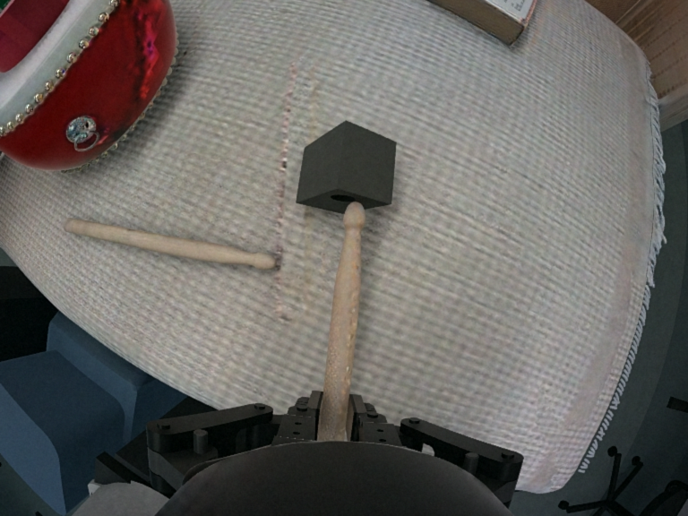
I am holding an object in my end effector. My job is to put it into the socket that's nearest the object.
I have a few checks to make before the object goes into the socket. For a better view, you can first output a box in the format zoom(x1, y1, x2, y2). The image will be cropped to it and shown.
zoom(300, 180, 420, 300)
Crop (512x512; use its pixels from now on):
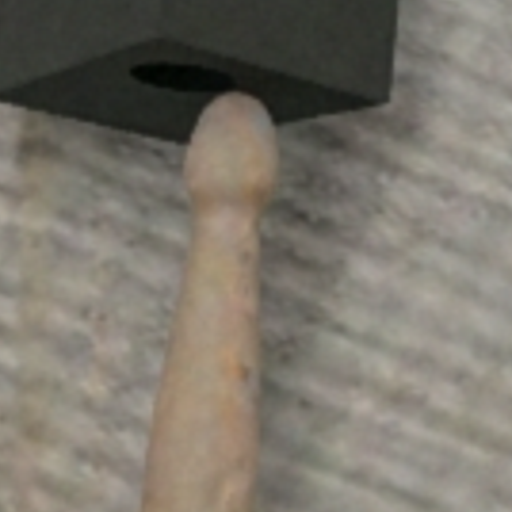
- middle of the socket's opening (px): (184, 78)
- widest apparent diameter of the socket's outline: 109 px
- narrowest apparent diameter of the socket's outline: 27 px
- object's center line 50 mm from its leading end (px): (205, 439)
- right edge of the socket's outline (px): (238, 84)
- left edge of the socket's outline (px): (129, 72)
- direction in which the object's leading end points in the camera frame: [0.10, -0.98, 0.18]
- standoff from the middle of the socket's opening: 2.4 mm
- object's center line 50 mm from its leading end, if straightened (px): (199, 440)
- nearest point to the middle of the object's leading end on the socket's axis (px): (182, 93)
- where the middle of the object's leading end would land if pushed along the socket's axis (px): (240, 80)
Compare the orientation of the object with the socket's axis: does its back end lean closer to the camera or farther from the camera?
closer
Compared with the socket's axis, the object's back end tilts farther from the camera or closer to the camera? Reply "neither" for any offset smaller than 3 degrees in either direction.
closer
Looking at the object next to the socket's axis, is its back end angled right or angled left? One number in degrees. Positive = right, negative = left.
0.6
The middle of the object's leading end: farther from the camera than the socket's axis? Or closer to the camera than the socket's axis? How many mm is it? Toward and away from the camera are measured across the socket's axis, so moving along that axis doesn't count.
Unclear from this view: somewhere between 4.0 mm closer and 6.0 mm farther. A closer look or another angle would help.
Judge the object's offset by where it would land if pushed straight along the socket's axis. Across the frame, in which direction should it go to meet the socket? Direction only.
left
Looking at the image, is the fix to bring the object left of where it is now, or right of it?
The fix is to bring it left.
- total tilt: 6.8 degrees
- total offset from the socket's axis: 8.7 mm
